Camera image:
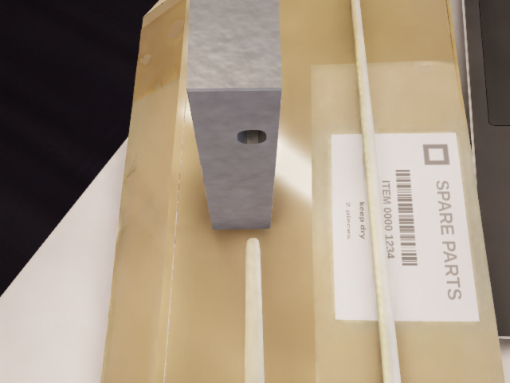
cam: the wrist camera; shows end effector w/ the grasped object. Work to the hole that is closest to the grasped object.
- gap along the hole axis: 29.2 mm

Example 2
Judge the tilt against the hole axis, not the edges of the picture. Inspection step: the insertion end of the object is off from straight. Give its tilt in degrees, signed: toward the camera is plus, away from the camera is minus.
-15°

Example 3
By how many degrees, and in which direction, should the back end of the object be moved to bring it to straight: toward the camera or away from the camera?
15°, away from the camera

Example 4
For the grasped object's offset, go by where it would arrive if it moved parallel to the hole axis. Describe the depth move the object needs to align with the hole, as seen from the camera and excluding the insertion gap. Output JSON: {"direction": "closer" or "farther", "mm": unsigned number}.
{"direction": "closer", "mm": 1.8}

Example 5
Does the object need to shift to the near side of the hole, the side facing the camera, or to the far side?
near
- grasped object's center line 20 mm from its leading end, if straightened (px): (254, 318)
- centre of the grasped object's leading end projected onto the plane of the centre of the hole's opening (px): (251, 140)
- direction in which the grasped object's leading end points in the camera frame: [-0.01, -0.78, 0.63]
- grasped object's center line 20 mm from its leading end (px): (253, 310)
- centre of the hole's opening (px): (251, 137)
